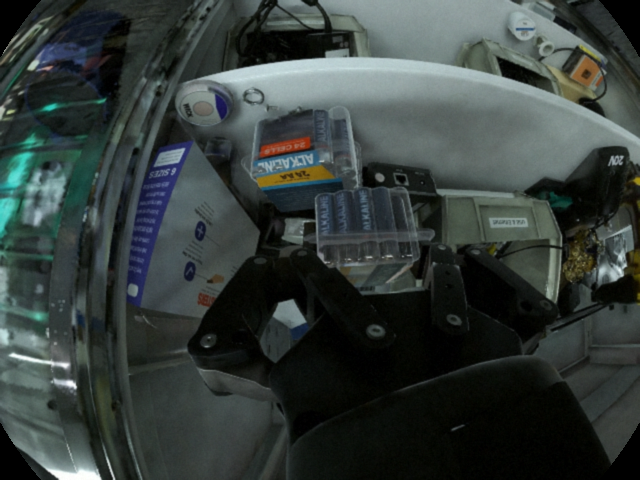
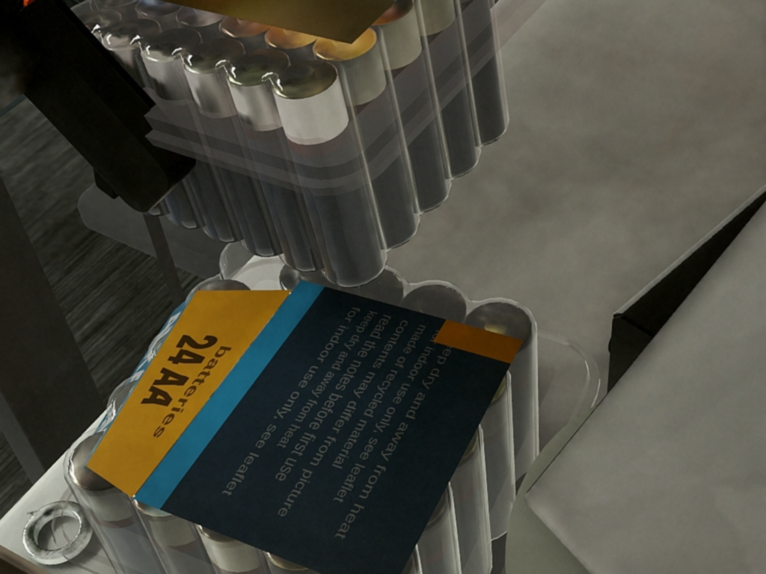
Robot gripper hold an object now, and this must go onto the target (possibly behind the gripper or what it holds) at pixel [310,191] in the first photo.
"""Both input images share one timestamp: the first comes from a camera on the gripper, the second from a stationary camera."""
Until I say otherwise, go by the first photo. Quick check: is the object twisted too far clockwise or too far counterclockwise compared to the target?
clockwise
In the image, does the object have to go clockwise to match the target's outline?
No.
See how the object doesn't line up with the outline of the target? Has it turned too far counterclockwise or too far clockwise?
clockwise
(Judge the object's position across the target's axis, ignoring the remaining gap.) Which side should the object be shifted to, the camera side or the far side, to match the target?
The far side, 14.9 mm.
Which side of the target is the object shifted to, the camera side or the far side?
The camera side, 14.9 mm.
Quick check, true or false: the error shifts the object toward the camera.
True
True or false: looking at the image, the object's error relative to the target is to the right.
True
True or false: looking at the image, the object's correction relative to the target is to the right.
False
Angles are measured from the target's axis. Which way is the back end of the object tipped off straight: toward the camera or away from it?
The back end is tipped toward the camera.
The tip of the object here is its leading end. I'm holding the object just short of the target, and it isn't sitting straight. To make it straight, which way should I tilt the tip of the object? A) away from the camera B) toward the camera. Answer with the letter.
B
